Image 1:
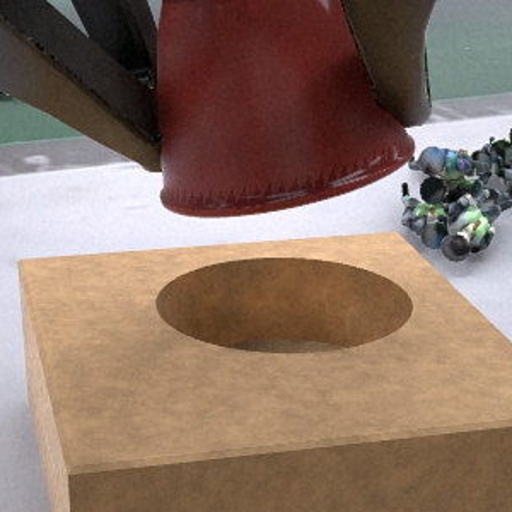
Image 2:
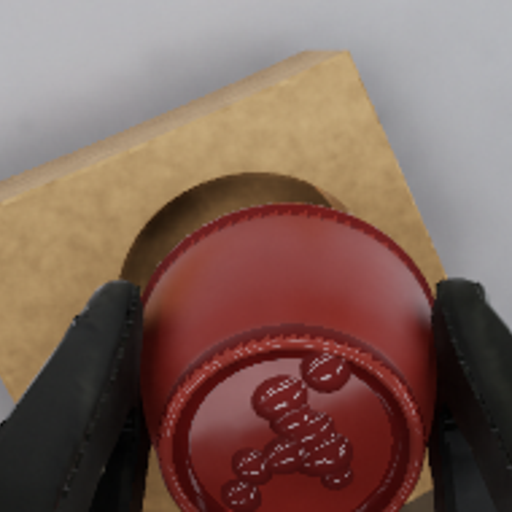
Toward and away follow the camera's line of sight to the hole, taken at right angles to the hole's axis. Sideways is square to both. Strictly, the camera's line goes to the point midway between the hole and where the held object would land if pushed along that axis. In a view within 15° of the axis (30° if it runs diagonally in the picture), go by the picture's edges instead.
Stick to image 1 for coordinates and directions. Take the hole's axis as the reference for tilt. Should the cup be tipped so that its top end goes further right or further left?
right
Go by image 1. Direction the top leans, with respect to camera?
Away from the camera.
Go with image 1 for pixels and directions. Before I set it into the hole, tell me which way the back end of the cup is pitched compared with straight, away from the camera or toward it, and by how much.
Away from the camera by 2°
